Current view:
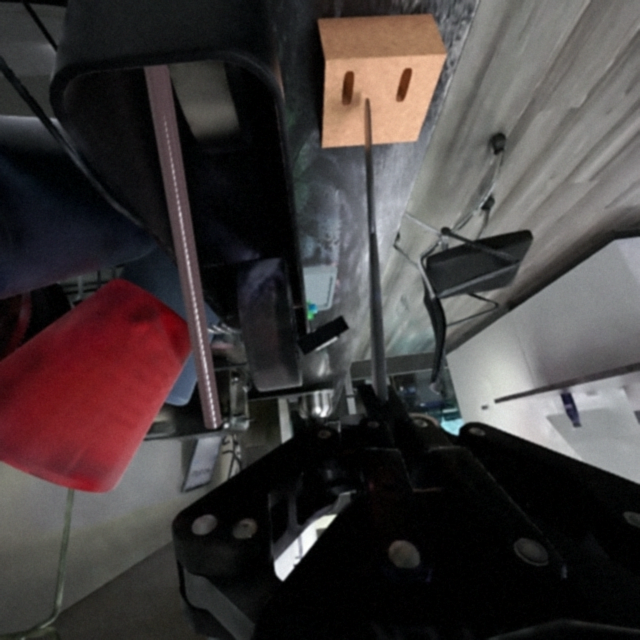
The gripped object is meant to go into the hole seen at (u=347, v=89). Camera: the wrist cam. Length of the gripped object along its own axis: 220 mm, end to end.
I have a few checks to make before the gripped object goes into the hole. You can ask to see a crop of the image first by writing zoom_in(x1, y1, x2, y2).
zoom_in(280, 20, 440, 180)
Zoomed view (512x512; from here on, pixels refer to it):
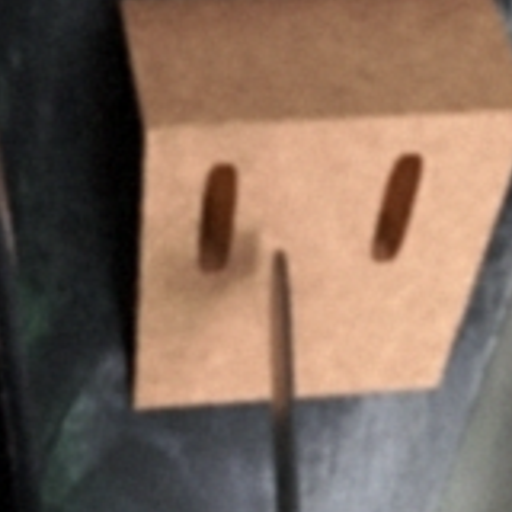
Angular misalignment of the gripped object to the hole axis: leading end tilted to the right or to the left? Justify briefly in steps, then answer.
Leading end at (277, 262)
50 mm back along its center line: (286, 455)
If it were straight, that would be at (322, 453)
The difference has a component of 36.6 px to the left
At about 5.57 px/mm, that's 36.6 / 5.57 = 6.6 mm
Its rear end leans asin(6.6 / 50) = 8° that way, so its leading end points to the right
So: Right
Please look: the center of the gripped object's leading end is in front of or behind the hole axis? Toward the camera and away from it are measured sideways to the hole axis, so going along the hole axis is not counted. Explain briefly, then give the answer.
Leading end at (277, 262), hole at (217, 221)
Gap along the axis ≈ 6.1 mm
Pushed straight in, it lands at (272, 241)
Its miss has a component of 39.7 px away from the viewer
Scale that way ≈ 4.6 px/mm
Offset = 39.7 / 4.6 = 8.6 mm
So: Behind
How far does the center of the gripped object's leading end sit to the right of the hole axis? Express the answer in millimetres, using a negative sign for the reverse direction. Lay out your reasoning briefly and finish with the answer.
Leading end at (277, 262), hole at (217, 221)
Gap along the axis ≈ 6.1 mm
Pushed straight in, it lands at (272, 241)
Its miss has a component of 49.4 px to the right
Scale that way ≈ 5.17 px/mm
Offset = 49.4 / 5.17 = 9.6 mm
So: 9.6
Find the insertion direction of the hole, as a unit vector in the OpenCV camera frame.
[-0.12, -0.93, 0.34]
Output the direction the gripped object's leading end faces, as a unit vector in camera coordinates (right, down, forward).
[0.01, -0.94, 0.34]
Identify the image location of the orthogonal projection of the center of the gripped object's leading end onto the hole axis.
(221, 242)
